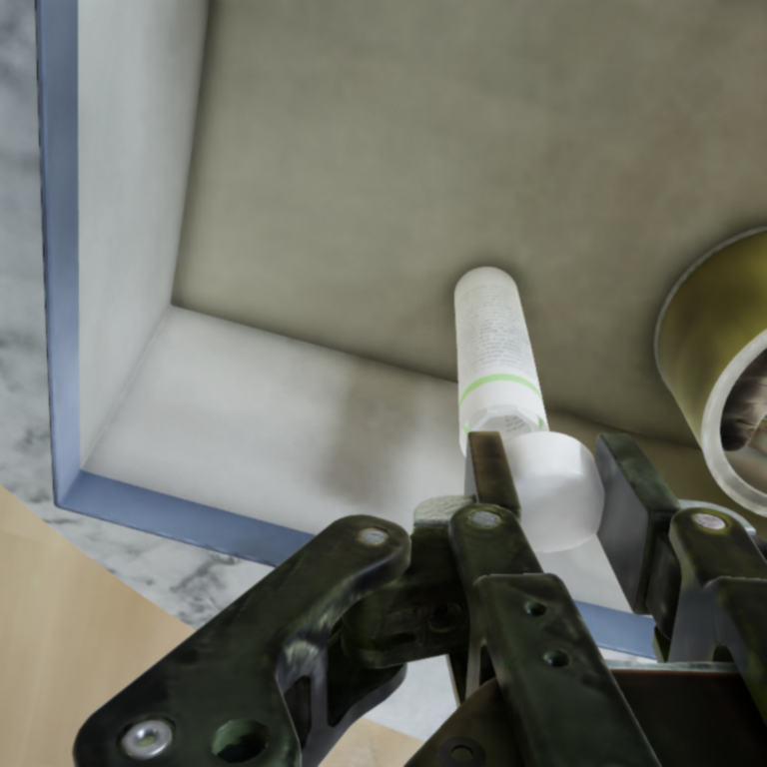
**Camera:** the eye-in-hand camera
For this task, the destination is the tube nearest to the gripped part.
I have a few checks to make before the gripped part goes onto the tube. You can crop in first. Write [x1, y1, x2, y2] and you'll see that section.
[370, 280, 640, 550]
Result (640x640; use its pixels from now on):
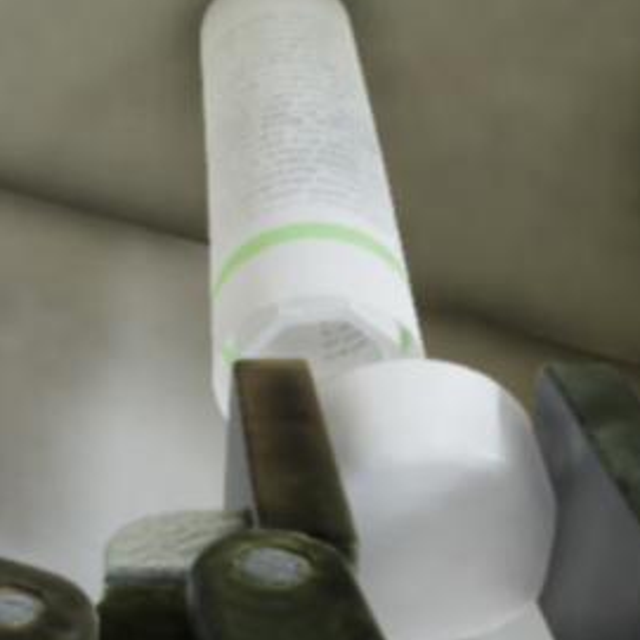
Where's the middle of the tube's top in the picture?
[319, 380]
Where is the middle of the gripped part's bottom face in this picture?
[407, 460]
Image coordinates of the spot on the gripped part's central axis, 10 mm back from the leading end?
[421, 525]
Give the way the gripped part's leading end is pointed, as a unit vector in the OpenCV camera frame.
[0.05, -0.49, 0.87]
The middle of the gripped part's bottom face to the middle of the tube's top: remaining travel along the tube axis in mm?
26.7 mm
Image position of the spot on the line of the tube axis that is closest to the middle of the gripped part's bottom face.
[341, 533]
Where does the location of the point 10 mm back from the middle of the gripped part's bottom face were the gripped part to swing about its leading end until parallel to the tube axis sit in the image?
[420, 526]
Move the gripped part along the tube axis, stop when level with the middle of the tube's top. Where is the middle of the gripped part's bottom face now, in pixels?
[377, 311]
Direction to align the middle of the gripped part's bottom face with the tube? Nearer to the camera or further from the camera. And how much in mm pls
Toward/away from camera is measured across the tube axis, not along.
Further, 7.9 mm
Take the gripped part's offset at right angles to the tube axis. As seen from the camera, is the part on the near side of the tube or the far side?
near
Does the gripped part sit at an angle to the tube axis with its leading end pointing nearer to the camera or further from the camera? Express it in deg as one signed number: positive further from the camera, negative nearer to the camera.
1
